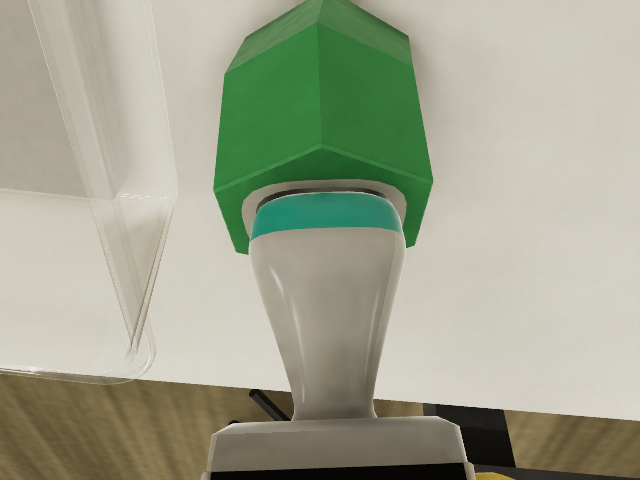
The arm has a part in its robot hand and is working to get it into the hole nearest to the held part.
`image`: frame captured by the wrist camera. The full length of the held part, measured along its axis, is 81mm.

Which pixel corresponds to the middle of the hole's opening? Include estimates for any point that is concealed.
(324, 222)
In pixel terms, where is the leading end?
(325, 209)
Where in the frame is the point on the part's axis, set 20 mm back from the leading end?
(329, 314)
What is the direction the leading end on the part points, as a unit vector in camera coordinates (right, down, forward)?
[-0.03, -0.93, 0.38]
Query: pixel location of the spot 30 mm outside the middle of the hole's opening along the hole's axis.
(329, 360)
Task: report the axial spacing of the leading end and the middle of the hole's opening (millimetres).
4.9
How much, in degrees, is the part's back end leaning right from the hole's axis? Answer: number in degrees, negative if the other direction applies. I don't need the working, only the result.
0
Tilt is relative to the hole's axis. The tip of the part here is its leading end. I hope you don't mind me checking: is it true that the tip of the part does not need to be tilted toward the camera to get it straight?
Yes
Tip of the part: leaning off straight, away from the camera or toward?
Toward
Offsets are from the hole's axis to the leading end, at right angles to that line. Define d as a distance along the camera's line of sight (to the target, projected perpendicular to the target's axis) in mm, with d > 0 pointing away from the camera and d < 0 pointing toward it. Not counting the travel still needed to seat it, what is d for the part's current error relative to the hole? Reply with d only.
-12.4
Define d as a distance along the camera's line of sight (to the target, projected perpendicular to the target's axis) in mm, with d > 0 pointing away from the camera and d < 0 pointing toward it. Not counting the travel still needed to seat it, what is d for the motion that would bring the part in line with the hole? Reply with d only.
12.4
